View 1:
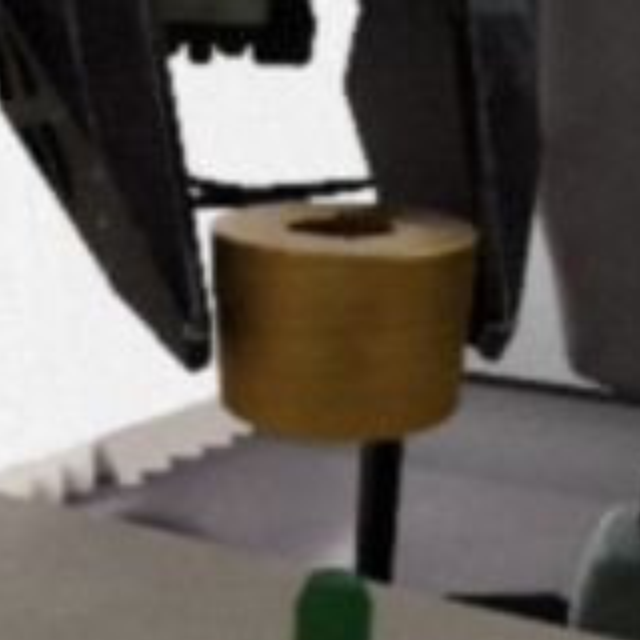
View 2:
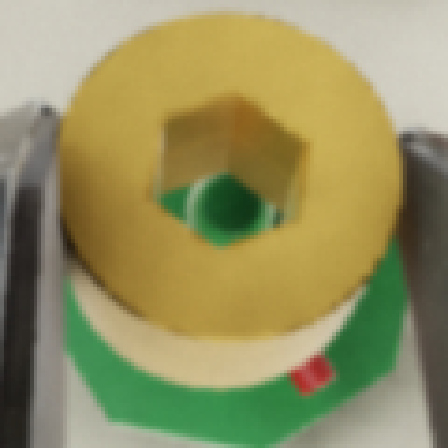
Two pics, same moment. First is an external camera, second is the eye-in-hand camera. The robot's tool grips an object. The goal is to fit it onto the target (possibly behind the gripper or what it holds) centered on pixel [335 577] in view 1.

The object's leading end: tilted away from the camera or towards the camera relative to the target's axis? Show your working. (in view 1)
If it were straight, the object would be seen about 77° from end-on
It's seen about 70° from end-on
Its tail end leans 77 - 70 = 7° towards the camera, so its leading end points away from the camera
=> away
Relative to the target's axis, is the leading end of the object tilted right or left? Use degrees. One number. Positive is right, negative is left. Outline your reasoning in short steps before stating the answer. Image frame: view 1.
Leading end at (339, 395)
10 mm back along its center line: (341, 299)
If it were straight, that would be at (343, 297)
The difference has a component of 1.8 px left
At about 9.79 px/mm, that's 1.8 / 9.79 = 0.2 mm
Its tail end leans asin(0.2 / 10) = 1° that way, so its leading end points right
=> 1
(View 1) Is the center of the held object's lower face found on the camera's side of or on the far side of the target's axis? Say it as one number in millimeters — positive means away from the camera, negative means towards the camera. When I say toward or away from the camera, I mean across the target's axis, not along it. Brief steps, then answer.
View 1: leading end at (339, 395), target at (335, 577)
View 2: leading end at (216, 239), target at (230, 204)
Let g be the gap along the axis, d the offset away from view 1's camera, and s the offset to the right in view 1
s ≈ -0.5 mm
In view 1 it looks 19.6 mm out along the axis: 0.91 g + 0.41 d = 19.6
In view 2 it looks -3.1 mm out along the axis: 0.22 g - 0.96 d + 0.2 s = -3.1
Solving: g = 18.2 mm, d = 7.3 mm
=> 7.3
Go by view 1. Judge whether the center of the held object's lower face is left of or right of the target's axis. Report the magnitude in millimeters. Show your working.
Leading end at (339, 395), target at (335, 577)
Gap along the axis ≈ 18.2 mm
Pushed straight on, it lands at (332, 551)
Its miss has a component of 4.2 px left
Scale that way ≈ 8.74 px/mm
Offset = 4.2 / 8.74 = 0.5 mm
=> left, 0.5 mm
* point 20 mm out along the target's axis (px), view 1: (344, 394)
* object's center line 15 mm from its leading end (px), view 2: (227, 177)
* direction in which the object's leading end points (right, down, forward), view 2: [0.03, 0.36, 0.93]
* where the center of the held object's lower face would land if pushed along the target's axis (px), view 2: (215, 274)
